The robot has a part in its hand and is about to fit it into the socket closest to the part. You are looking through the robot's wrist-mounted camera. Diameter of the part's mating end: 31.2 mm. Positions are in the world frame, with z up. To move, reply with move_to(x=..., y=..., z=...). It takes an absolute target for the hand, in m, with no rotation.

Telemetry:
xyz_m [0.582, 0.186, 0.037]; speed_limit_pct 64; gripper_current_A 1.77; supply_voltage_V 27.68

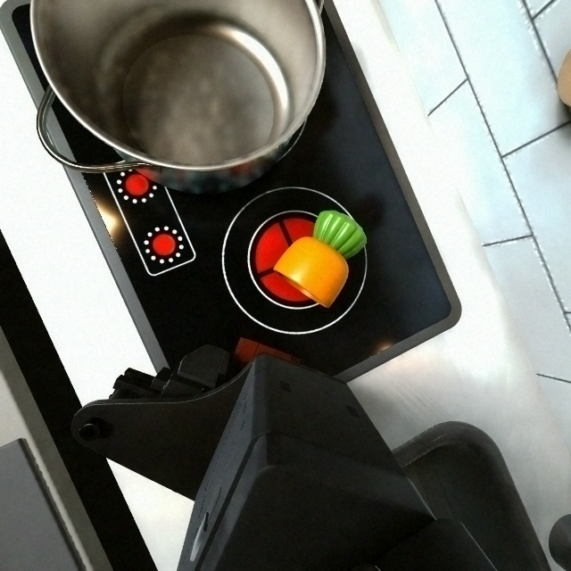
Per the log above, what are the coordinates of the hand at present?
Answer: [0.582, 0.186, 0.037]
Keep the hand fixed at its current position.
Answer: move_to(x=0.582, y=0.186, z=0.037)
